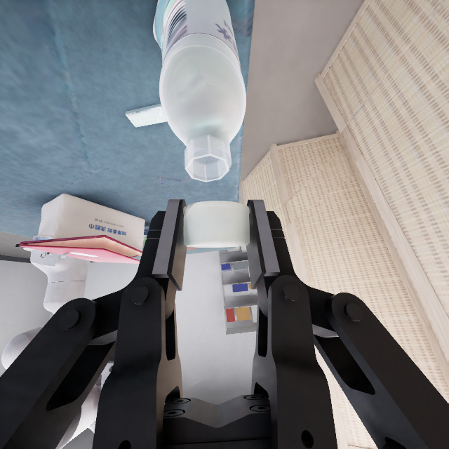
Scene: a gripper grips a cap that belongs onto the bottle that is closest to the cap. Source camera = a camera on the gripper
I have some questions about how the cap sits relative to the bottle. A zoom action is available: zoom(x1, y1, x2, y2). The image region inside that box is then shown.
zoom(120, 70, 340, 290)
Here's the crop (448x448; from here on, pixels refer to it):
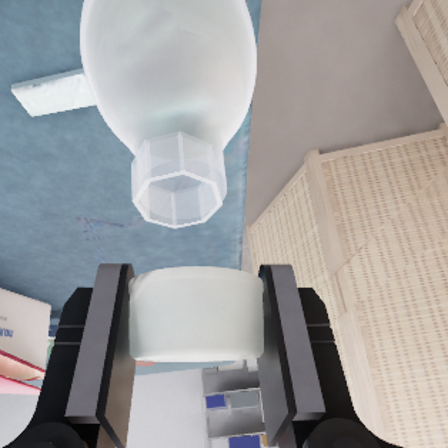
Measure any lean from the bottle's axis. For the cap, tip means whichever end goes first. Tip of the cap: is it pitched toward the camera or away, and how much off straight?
Toward, 9°
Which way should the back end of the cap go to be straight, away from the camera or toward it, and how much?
Toward the camera, 9 degrees.
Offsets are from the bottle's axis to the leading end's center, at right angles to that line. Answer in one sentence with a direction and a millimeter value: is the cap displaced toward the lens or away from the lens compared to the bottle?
It is displaced 9.1 mm toward the lens.
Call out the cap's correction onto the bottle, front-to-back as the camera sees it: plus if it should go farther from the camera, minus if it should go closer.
+9.1 mm
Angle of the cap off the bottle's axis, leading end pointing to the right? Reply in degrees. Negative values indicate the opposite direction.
4
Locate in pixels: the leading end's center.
x=196, y=286
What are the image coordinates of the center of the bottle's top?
x=178, y=202
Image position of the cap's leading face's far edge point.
x=197, y=301
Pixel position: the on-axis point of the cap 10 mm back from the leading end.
x=196, y=328
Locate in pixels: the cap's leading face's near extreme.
x=194, y=266
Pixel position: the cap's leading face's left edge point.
x=129, y=287
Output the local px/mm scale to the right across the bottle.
3.4
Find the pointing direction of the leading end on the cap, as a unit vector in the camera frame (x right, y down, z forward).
[-0.02, -0.98, 0.18]
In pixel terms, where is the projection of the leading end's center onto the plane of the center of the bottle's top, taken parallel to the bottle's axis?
x=186, y=180
